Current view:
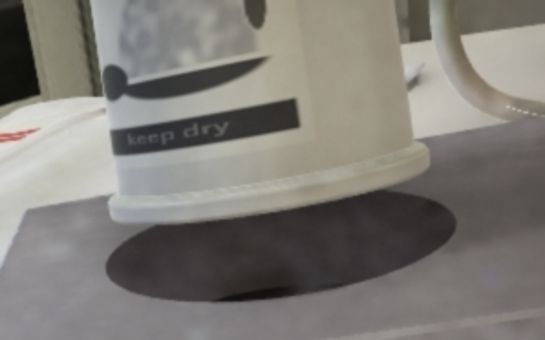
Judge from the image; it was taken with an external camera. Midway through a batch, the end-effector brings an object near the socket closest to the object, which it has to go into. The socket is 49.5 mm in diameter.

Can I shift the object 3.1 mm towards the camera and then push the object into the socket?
No. Tilt the object's tail end 8° towards the camera, pivoting on its bottom. Then make that move, and guide it straight in.
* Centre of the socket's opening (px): (271, 238)
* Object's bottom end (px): (263, 192)
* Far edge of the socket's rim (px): (266, 195)
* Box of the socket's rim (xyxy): [105, 189, 456, 302]
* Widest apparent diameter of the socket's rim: 354 px
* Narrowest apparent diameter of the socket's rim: 103 px
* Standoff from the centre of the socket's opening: 6.3 mm
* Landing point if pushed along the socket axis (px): (268, 232)
